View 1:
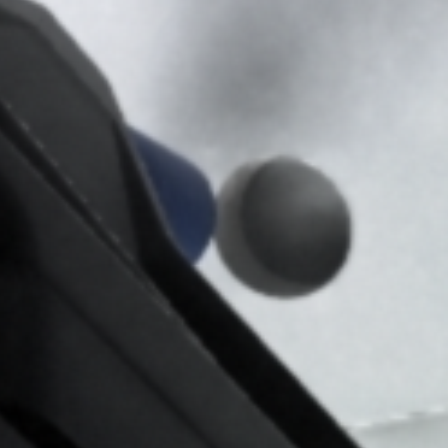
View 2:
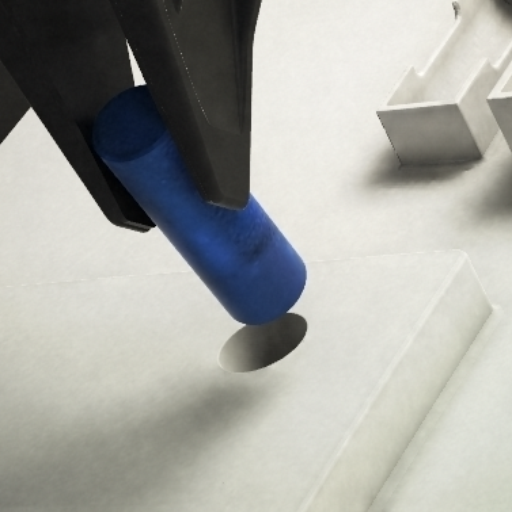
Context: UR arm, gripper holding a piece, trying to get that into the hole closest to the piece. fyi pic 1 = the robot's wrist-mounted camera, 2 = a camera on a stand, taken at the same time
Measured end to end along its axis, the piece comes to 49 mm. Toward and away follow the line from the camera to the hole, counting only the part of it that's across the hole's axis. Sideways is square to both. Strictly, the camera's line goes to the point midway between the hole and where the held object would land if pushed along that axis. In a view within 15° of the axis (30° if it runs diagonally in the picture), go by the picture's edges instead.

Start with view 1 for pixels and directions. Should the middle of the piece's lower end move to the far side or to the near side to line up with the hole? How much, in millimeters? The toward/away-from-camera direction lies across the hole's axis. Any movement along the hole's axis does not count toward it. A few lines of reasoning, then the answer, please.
View 1: leading end at (152, 219), hole at (280, 226)
View 2: leading end at (266, 288), hole at (262, 341)
Let g be the gap along the axis, d the offset away from view 1's camera, and s the offset downward in view 1
s ≈ -6.1 mm
In view 1 it looks 12.3 mm out along the axis: 0.24 g + 0.97 d + 0.07 s = 12.3
In view 2 it looks 7.9 mm out along the axis: 0.88 g - 0.26 d + 0.4 s = 7.9
Solving: g = 14.6 mm, d = 9.5 mm
=> Near side, 9.5 mm

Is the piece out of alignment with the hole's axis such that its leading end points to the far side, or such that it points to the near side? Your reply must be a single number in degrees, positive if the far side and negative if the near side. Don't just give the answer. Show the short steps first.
Leading end at (152, 219)
10 mm back along its center line: (111, 198)
If it were straight, that would be at (123, 228)
The difference has a component of 2.4 px to the far side
At about 8.89 px/mm, that's 2.4 / 8.89 = 0.3 mm
Its rear end leans asin(0.3 / 10) = 2° that way, so its leading end points to the near side
=> -2

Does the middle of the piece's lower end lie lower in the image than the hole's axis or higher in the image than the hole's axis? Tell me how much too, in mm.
Higher, 6.1 mm
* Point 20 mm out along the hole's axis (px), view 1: (238, 246)
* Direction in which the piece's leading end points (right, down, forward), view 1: [0.52, 0.32, 0.79]
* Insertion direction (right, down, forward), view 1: [0.40, 0.02, 0.92]
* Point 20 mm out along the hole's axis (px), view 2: (217, 249)
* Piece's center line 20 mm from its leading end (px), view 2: (213, 221)
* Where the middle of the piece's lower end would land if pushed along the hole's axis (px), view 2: (299, 356)
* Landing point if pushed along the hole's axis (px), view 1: (189, 207)

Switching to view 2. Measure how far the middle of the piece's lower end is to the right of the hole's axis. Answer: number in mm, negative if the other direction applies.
4.7
